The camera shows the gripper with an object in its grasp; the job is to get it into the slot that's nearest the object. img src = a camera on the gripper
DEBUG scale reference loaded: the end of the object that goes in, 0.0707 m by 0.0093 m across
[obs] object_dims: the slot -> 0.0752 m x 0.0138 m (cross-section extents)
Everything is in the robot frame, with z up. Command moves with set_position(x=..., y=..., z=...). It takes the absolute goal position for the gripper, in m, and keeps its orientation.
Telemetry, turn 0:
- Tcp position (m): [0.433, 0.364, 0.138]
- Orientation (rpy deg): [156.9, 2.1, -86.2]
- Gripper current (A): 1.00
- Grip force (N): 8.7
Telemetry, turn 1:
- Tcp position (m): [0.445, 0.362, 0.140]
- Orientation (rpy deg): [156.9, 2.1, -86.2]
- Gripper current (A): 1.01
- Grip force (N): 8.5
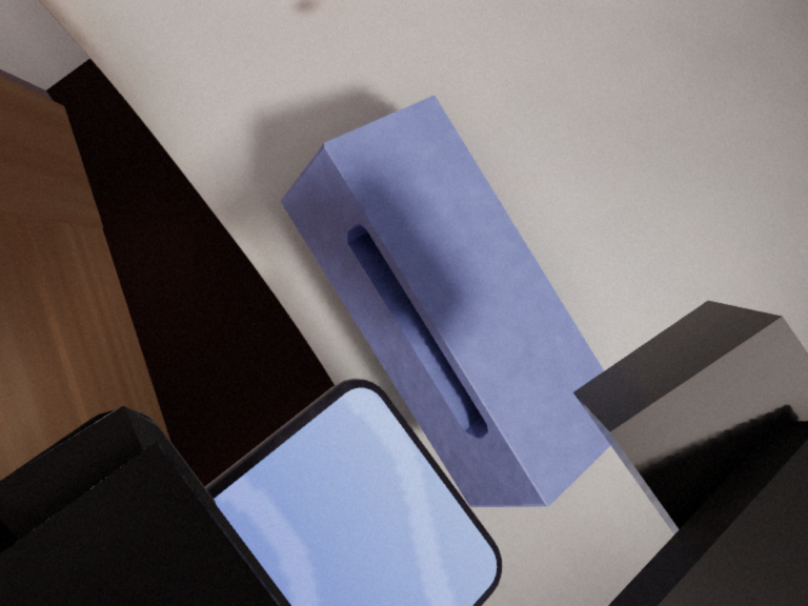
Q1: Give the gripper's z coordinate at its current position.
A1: 0.140
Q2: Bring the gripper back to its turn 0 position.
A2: set_position(x=0.433, y=0.364, z=0.138)
